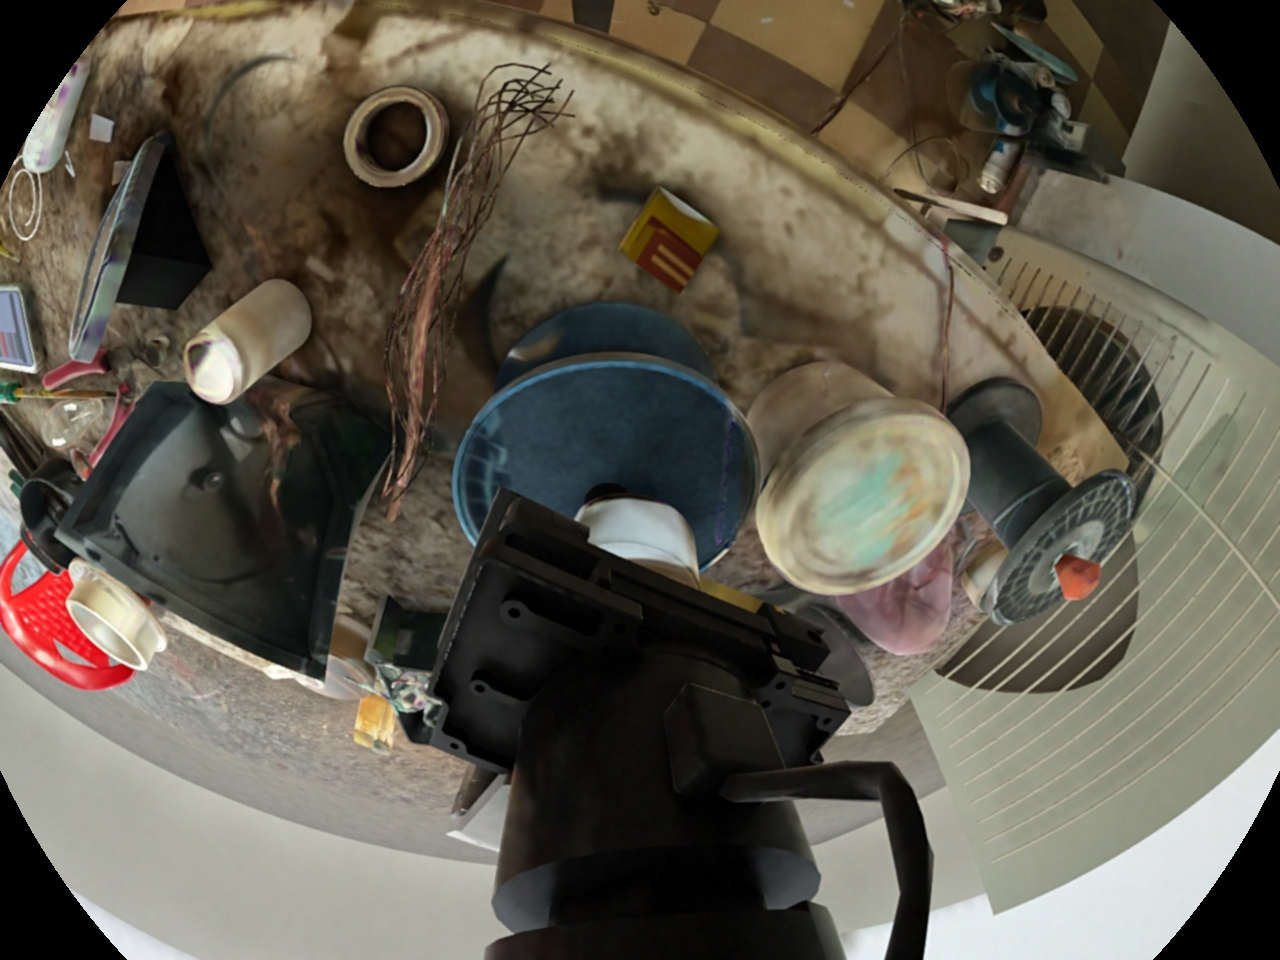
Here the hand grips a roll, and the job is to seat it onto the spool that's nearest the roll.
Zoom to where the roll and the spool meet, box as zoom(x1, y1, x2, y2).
zoom(390, 230, 940, 780)
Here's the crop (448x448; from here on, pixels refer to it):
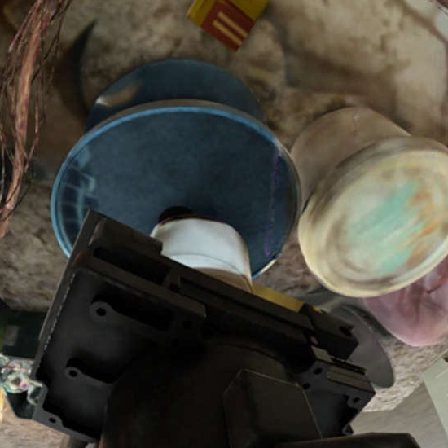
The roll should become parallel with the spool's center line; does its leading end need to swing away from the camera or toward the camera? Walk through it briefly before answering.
Leading end at [197, 253]
10 mm back along its center line: [194, 267]
If it were straight, that would be at [198, 267]
The difference has a component of 0.6 px toward the camera
At about 1.34 px/mm, that's 0.6 / 1.34 = 0.4 mm
Its rear end leans asin(0.4 / 10) = 2° that way, so its leading end points away from the camera
Answer: toward
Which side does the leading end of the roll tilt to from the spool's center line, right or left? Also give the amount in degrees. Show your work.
Leading end at [197, 253]
10 mm back along its center line: [194, 267]
If it were straight, that would be at [198, 267]
The difference has a component of 4.5 px left
At about 2.0 px/mm, that's 4.5 / 2.0 = 2.2 mm
Its rear end leans asin(2.2 / 10) = 13° that way, so its leading end points right
Answer: right, 13°
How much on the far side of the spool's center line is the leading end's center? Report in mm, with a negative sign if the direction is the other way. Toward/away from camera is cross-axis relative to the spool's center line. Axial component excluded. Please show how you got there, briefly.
Leading end at [197, 253], spool at [178, 221]
Gap along the axis ≈ 11.8 mm
Pushed straight on, it lands at [195, 238]
Its miss has a component of 18.5 px away from the camera
Scale that way ≈ 1.4 px/mm
Offset = 18.5 / 1.4 = 13.2 mm
Answer: 13.2
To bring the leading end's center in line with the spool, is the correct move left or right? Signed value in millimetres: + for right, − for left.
-8.0
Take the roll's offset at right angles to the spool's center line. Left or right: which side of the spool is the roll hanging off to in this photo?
right
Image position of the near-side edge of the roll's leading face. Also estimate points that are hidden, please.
[194, 213]
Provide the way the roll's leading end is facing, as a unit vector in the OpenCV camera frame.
[0.13, -0.59, 0.80]
